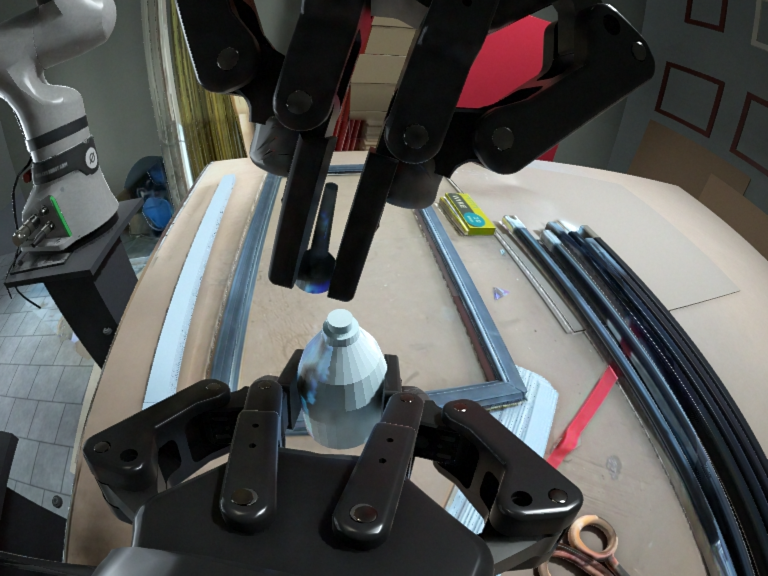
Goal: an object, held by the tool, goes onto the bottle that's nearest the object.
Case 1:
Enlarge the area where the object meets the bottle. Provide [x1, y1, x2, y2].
[150, 90, 480, 420]
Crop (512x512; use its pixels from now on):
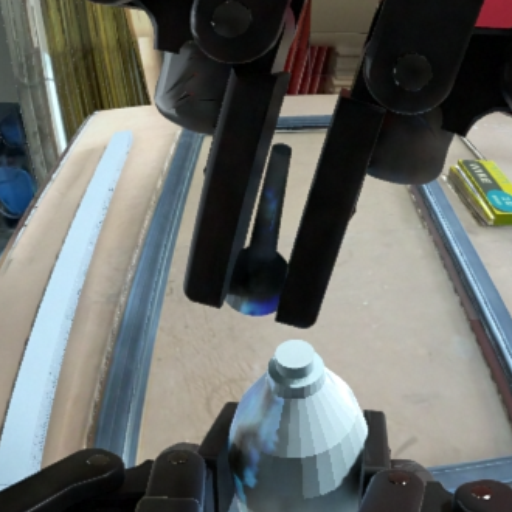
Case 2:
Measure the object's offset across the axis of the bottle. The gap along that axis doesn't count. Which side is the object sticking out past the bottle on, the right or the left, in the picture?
left
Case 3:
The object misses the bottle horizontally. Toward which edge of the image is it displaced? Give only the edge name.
left
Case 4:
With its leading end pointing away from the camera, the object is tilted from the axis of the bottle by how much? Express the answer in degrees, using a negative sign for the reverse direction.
10.4
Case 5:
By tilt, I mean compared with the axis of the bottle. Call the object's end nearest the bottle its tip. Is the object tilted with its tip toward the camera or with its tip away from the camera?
It's tilted 10.4° with its tip away from the camera.
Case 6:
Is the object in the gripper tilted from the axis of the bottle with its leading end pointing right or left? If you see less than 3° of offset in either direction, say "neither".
left
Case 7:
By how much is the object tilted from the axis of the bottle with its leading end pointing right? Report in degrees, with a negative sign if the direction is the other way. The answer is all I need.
-9.8
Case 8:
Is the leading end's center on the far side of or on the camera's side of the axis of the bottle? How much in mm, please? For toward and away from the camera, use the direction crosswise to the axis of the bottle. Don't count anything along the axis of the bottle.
6.9 mm to the camera's side
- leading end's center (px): x=255, y=288
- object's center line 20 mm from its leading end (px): x=270, y=205
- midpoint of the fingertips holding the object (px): x=255, y=290
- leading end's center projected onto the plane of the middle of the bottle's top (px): x=264, y=378
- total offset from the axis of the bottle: 9.9 mm
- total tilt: 14.3°
